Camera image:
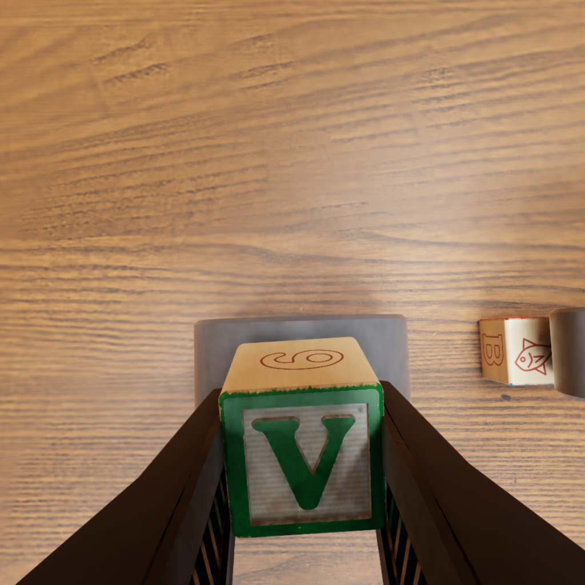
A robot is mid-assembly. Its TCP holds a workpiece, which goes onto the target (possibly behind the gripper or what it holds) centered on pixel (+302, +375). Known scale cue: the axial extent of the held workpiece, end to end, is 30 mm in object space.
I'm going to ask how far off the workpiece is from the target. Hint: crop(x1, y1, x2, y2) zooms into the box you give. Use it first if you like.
crop(150, 220, 420, 490)
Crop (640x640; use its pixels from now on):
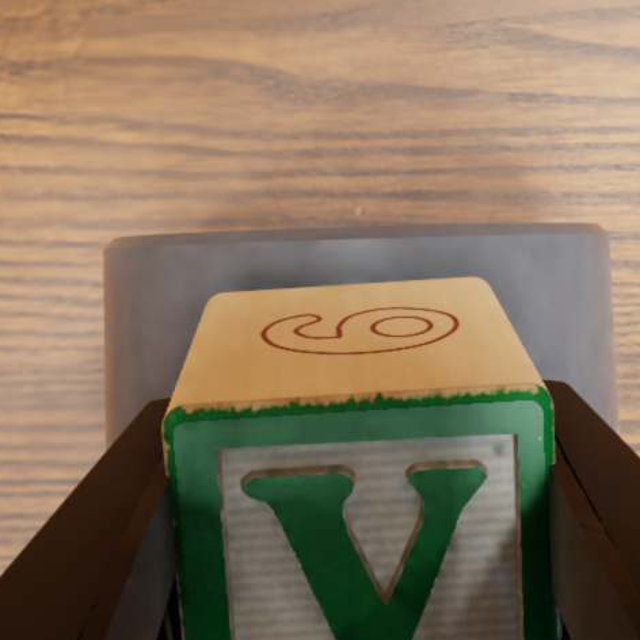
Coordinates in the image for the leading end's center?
x=355, y=416
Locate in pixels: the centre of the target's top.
x=361, y=368
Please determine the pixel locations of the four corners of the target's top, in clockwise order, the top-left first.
x=283, y=232, x=430, y=227, x=441, y=506, x=290, y=511
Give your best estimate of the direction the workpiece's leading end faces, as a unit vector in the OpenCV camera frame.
[-0.01, -0.18, 0.98]
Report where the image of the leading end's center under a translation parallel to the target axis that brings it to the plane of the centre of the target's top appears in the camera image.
x=355, y=401
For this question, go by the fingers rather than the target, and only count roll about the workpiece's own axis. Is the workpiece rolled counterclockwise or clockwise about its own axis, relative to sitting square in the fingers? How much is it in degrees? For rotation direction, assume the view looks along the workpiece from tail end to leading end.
Counterclockwise, 0.9 degrees
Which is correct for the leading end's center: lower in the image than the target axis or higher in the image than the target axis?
Lower
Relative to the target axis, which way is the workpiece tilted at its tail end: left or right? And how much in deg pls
Right, 1.3 degrees
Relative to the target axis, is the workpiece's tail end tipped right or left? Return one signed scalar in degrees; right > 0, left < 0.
1.3
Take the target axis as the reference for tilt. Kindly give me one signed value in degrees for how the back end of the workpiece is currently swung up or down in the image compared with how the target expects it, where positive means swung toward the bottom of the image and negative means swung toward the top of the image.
+14.8°
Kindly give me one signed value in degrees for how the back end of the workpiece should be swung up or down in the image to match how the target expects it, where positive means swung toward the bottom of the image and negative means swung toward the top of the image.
-14.8°
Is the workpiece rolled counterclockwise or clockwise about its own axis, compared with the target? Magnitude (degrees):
Counterclockwise, 1.8 degrees
